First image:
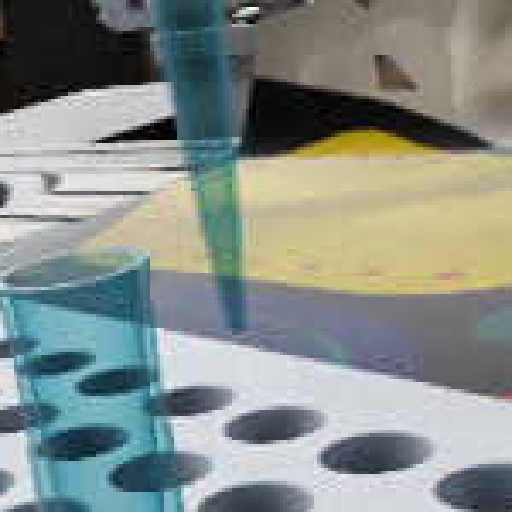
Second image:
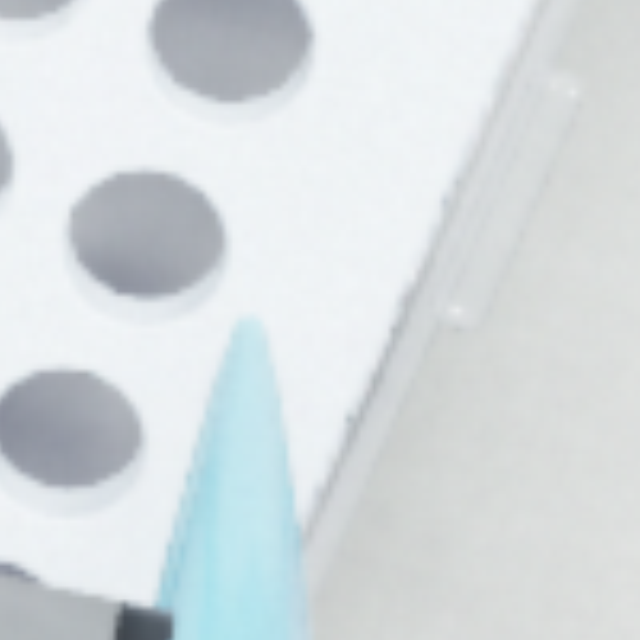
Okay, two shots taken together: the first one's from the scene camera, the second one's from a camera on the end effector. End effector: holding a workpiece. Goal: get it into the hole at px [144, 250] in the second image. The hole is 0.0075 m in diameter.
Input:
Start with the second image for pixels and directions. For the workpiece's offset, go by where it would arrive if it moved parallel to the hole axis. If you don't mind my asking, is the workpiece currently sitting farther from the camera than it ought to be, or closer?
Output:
farther

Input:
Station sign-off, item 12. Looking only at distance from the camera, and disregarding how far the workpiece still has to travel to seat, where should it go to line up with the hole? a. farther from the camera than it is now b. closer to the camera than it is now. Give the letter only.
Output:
b

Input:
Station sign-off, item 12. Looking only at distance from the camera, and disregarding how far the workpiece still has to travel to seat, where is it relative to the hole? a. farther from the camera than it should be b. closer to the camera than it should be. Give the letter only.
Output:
a

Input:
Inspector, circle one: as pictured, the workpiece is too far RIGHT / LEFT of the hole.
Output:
Right
